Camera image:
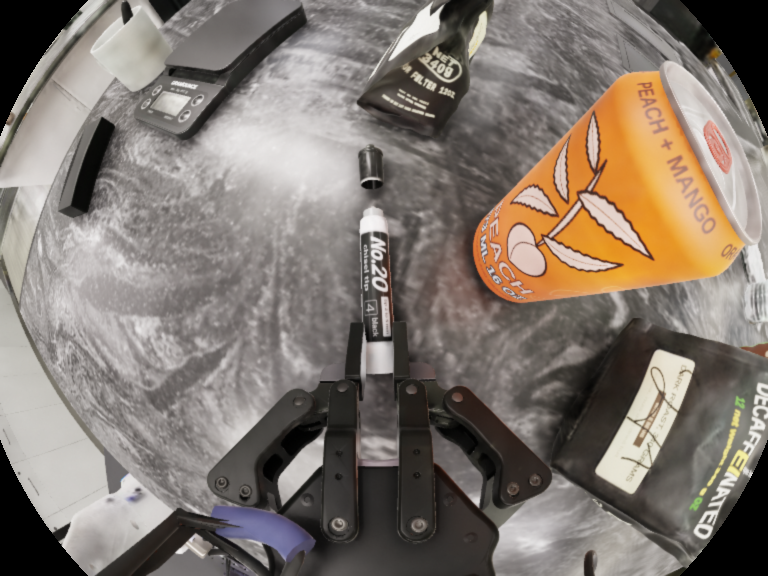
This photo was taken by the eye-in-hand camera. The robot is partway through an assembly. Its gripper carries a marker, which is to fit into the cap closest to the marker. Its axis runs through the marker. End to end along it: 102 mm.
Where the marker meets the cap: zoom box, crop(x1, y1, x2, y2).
crop(330, 170, 450, 290)
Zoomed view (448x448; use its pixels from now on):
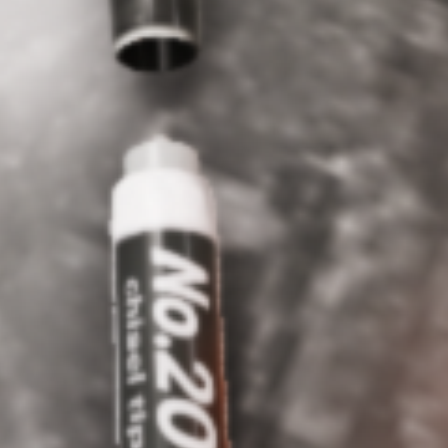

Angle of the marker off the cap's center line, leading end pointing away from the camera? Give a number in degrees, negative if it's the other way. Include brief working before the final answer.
If it were straight, the marker would be seen about 68° from end-on
It's seen about 61° from end-on
Its rear end leans 68 - 61 = 7° closer to the camera, so its leading end points farther from the camera
Final answer: 7

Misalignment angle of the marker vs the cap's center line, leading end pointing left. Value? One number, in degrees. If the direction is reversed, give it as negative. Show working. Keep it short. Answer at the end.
Leading end at (160, 136)
50 mm back along its center line: (171, 419)
If it were straight, that would be at (176, 425)
The difference has a component of 4.2 px left
At about 6.26 px/mm, that's 4.2 / 6.26 = 0.7 mm
Its rear end leans asin(0.7 / 50) = 1° that way, so its leading end points right
Final answer: -1
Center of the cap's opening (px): (157, 54)
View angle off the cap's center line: 63°
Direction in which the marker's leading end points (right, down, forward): [-0.05, -0.98, 0.21]
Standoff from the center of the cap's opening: 15.9 mm
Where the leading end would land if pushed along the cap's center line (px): (156, 55)
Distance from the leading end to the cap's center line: 0.2 mm
